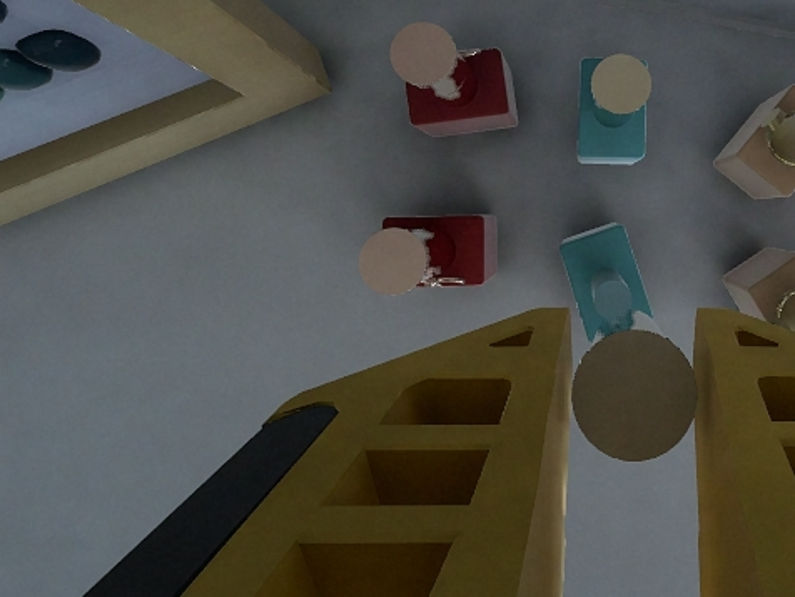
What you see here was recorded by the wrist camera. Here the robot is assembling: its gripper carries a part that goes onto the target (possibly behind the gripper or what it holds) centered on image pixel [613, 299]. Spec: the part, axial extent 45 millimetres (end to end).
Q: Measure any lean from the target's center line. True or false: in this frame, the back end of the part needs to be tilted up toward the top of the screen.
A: False
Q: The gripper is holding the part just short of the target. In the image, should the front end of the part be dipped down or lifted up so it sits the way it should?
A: up
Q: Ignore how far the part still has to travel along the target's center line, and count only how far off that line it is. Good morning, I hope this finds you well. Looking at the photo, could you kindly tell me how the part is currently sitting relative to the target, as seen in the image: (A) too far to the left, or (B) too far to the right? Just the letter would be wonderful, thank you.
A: B
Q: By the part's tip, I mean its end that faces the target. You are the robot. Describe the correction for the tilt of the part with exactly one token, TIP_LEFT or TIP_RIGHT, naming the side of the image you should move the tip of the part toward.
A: TIP_LEFT
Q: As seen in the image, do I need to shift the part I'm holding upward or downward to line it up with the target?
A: upward
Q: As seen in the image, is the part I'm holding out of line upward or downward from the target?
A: downward
